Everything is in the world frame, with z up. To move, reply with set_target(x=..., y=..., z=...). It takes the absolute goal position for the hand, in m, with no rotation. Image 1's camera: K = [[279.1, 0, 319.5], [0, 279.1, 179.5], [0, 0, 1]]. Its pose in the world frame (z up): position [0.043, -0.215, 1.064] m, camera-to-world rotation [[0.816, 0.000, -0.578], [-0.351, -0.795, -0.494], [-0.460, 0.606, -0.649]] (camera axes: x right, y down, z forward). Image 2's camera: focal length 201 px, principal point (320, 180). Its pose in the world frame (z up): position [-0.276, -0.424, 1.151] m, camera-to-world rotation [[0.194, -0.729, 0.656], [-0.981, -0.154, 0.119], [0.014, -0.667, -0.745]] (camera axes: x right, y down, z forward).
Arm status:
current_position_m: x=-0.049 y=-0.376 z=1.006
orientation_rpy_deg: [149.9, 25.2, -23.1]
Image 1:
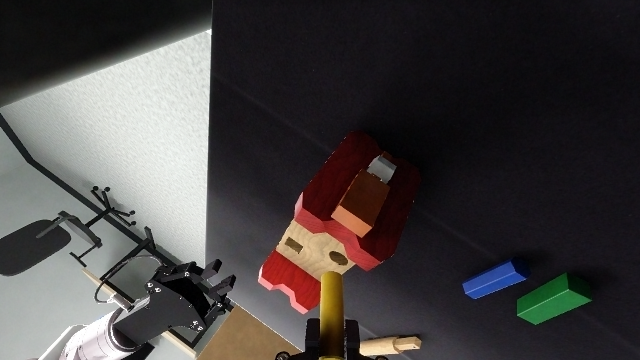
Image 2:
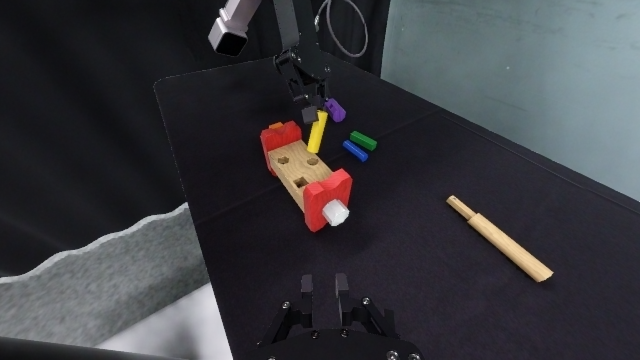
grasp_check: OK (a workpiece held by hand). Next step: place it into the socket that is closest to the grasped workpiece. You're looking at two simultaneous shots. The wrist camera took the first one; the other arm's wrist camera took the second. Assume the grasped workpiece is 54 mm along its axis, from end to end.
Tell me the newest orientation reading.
[149.9, 25.2, -23.1]
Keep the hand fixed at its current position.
set_target(x=-0.049, y=-0.376, z=1.006)
